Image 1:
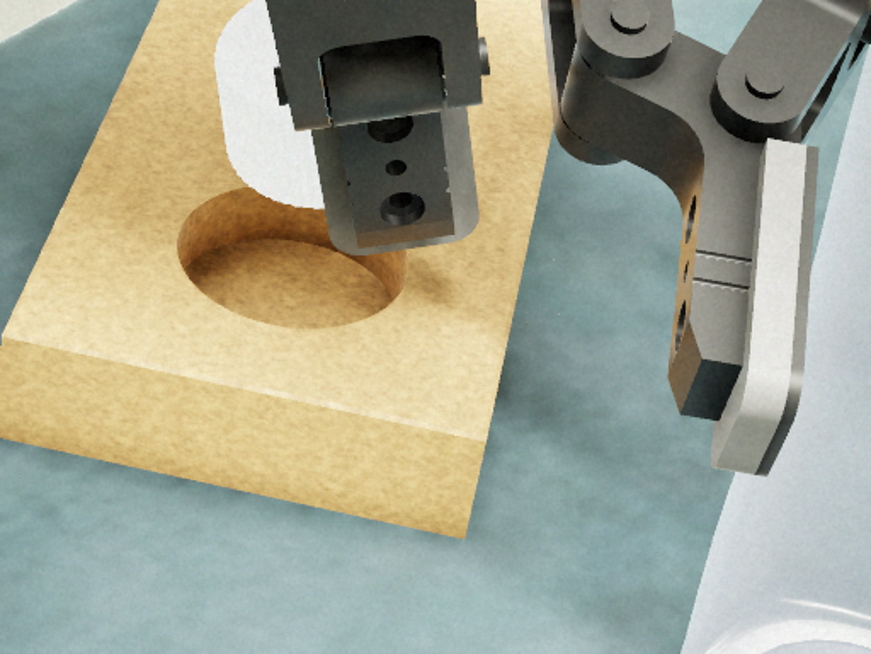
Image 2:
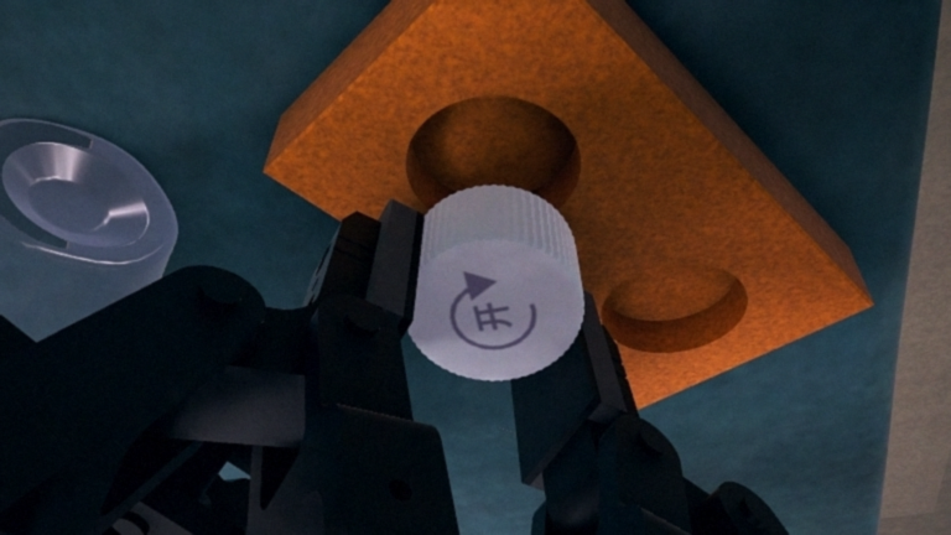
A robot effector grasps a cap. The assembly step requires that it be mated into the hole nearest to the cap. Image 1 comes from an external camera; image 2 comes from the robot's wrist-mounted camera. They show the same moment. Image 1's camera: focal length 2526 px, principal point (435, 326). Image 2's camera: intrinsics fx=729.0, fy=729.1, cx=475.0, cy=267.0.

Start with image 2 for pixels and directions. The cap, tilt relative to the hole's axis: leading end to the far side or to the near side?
far side
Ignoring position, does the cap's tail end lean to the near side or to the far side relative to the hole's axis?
near side
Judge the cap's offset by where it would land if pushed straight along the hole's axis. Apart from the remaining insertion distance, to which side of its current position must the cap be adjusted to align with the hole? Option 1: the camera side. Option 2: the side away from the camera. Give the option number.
1
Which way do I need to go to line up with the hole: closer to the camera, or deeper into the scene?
Closer to the camera.
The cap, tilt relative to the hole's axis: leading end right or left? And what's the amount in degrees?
0 degrees
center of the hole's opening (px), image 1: (293, 254)
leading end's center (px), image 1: (330, 136)
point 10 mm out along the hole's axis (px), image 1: (300, 202)
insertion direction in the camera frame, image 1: [-0.15, 0.77, 0.62]
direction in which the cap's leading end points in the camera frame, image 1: [0.05, 0.68, 0.73]
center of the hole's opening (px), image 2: (493, 169)
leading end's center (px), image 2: (493, 257)
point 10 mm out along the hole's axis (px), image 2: (492, 202)
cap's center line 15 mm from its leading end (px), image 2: (493, 304)
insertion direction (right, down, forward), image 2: [0.02, -0.74, 0.67]
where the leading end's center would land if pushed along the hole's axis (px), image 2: (493, 184)
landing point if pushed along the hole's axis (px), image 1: (314, 247)
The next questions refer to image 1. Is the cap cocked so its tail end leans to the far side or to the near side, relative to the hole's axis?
near side
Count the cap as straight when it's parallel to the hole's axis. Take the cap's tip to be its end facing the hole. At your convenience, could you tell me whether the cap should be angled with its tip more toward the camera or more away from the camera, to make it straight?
Toward
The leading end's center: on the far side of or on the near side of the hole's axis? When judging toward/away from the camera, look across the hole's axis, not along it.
far side
